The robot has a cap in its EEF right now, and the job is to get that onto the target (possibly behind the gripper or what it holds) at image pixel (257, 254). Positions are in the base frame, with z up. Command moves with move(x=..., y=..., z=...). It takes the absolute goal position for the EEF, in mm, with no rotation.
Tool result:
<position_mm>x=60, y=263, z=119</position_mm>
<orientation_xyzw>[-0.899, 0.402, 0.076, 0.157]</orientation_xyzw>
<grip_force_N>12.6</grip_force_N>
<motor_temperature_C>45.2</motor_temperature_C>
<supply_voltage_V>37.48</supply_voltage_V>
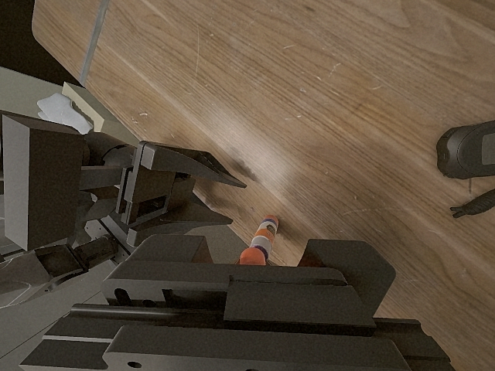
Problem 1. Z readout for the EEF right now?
119
